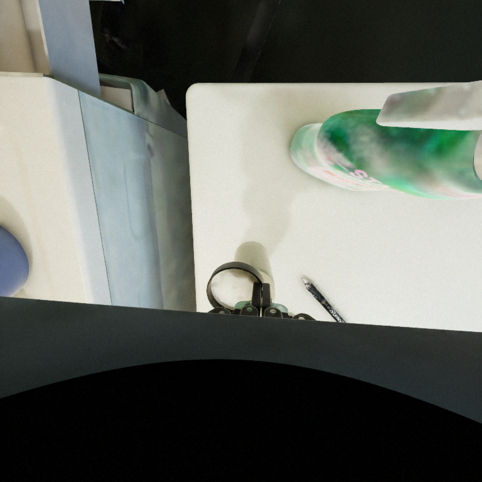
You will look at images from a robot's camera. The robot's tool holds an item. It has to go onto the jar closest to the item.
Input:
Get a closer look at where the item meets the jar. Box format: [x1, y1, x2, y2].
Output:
[170, 220, 310, 360]
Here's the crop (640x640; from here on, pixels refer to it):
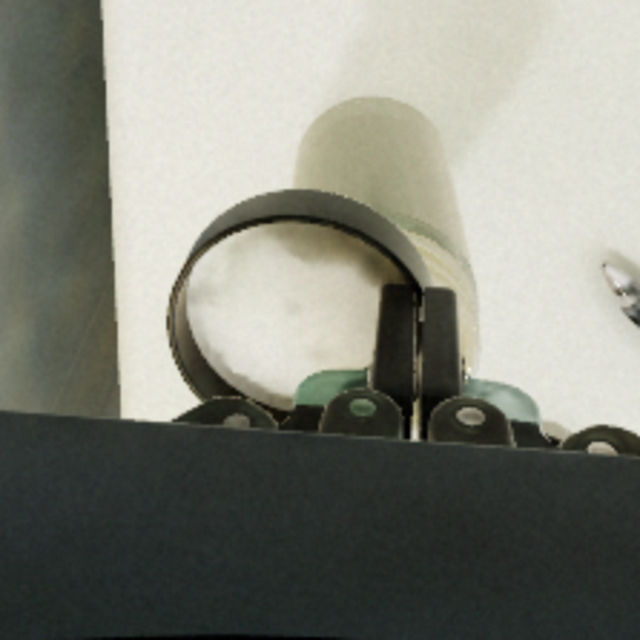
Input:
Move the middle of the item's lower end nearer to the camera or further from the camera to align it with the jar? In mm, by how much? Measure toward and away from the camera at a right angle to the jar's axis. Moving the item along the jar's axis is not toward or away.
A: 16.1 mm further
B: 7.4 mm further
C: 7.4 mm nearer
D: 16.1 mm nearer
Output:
A
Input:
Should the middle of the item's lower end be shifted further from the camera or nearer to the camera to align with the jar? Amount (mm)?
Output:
further, 16.1 mm
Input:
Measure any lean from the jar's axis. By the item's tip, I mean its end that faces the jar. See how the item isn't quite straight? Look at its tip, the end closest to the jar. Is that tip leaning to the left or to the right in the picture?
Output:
Right
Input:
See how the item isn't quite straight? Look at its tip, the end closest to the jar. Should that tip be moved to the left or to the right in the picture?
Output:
Left
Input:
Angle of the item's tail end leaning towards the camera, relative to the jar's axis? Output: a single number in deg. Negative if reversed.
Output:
0
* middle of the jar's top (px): [377, 353]
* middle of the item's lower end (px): [307, 302]
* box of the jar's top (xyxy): [275, 261, 481, 439]
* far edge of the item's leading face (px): [307, 412]
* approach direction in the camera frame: [0.02, -0.31, 0.95]
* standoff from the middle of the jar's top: 7.6 mm
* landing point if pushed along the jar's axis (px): [309, 284]
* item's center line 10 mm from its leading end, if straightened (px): [305, 328]
